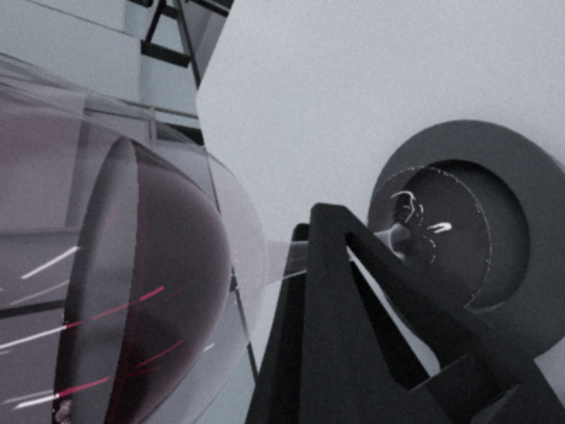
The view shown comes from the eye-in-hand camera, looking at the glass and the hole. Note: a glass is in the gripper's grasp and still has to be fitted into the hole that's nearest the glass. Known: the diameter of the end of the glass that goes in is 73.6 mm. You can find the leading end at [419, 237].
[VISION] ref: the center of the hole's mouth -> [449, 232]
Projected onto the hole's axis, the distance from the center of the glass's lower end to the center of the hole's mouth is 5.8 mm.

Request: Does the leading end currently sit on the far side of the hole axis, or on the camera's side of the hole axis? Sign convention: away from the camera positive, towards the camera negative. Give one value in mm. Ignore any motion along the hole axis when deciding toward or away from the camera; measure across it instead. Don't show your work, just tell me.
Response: 14.6
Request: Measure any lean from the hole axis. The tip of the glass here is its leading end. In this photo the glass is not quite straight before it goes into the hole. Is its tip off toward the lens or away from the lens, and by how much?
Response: Away from the lens, 3°
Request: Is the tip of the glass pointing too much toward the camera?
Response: No
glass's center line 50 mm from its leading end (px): [352, 247]
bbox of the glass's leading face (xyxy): [366, 167, 490, 315]
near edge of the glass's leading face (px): [489, 227]
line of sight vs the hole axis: 28°
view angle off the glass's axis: 31°
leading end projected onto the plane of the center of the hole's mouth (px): [425, 236]
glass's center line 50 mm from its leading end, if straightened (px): [347, 248]
